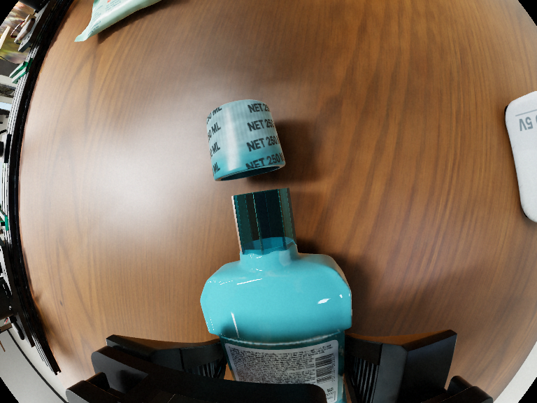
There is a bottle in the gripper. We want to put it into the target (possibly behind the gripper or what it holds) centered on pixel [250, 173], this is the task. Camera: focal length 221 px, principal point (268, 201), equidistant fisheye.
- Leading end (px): (259, 191)
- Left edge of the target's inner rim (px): (220, 180)
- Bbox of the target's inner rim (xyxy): [220, 166, 280, 180]
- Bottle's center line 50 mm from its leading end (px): (274, 292)
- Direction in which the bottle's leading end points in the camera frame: [-0.15, -0.99, -0.03]
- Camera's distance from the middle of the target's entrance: 10.0 cm
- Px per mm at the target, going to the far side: 0.2
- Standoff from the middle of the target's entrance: 9.0 mm
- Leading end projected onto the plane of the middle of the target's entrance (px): (255, 172)
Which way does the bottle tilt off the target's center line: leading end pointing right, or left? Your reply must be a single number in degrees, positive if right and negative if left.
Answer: 4
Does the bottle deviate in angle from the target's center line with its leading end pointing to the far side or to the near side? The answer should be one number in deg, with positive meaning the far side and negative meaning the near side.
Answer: 0
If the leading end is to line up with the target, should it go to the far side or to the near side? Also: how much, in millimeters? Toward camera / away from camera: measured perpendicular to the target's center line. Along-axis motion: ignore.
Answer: Unclear from this view: somewhere between 12.0 mm to the near side and 7.0 mm to the far side. I'd look again from closer, or from another side.
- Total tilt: 4 degrees
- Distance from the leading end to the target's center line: 3.5 mm
